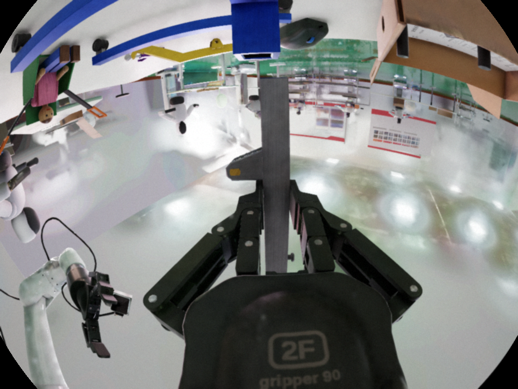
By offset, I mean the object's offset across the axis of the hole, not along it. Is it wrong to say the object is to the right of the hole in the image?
No
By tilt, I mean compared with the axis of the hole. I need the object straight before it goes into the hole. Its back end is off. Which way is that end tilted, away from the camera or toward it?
Toward the camera.
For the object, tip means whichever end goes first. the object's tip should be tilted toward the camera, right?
yes
